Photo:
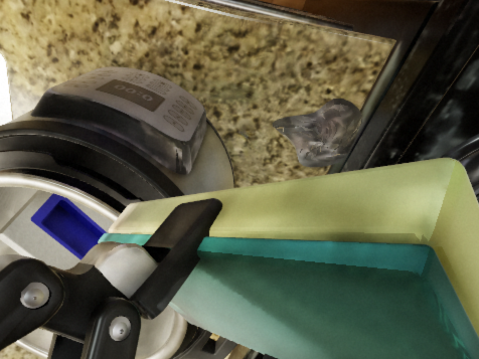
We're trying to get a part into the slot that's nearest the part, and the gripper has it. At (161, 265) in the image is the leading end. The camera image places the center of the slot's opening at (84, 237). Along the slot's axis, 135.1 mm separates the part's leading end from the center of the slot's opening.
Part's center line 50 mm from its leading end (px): (226, 280)
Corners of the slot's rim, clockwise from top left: (62, 198), (122, 250), (104, 274), (40, 222)
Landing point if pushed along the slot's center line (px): (76, 259)

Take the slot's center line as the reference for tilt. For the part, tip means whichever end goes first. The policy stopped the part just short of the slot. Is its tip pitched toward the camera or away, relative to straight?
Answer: Its tip is pitched away from the camera.

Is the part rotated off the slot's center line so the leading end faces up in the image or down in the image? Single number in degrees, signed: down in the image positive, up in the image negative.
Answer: -4

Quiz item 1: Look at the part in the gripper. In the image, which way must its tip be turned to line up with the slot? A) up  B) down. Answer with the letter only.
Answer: B

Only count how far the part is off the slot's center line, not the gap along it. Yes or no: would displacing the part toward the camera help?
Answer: No

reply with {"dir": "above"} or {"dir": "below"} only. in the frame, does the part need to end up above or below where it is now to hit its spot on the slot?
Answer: {"dir": "above"}

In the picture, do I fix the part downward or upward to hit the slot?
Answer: Fix it upward in the picture.

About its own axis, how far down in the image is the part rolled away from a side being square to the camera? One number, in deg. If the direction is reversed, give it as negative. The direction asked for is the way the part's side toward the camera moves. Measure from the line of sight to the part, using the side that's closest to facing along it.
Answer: -26
